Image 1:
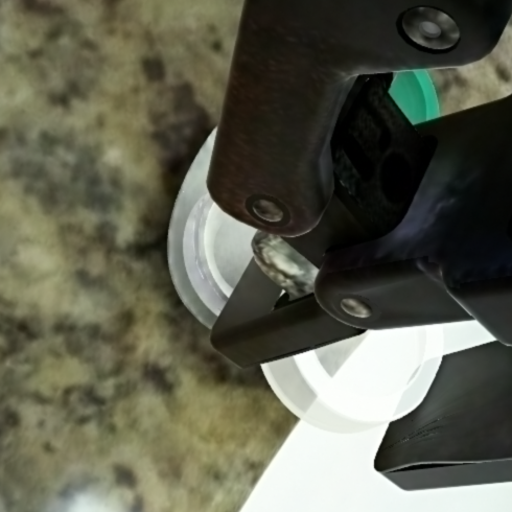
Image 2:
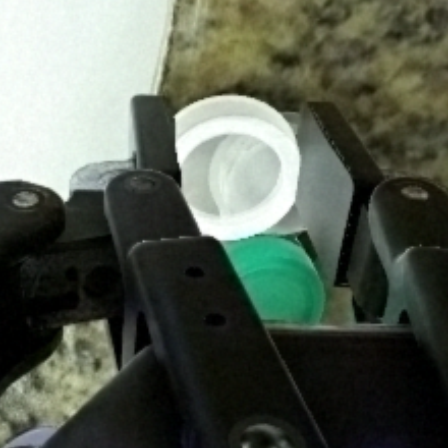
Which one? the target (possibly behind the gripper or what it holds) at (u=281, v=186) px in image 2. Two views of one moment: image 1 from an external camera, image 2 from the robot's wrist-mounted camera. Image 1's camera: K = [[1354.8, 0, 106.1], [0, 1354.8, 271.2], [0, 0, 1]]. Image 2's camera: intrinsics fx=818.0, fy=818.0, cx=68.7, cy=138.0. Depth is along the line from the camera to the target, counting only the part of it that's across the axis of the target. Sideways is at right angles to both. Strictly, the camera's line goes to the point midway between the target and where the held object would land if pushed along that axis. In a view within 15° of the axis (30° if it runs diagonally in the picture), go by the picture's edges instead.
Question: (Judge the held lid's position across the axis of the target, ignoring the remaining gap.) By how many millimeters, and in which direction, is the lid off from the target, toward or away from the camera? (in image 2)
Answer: 15.3 mm toward the camera

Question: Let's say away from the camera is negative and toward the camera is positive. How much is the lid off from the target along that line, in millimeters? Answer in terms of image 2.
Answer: +15.3 mm

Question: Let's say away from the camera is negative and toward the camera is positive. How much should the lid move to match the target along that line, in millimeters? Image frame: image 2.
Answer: -15.3 mm

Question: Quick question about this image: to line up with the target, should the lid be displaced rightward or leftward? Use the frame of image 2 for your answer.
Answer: It should be displaced rightward.

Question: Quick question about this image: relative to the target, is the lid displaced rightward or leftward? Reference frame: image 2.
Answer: It's displaced leftward.

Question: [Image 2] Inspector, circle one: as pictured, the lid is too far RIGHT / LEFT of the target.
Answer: Left
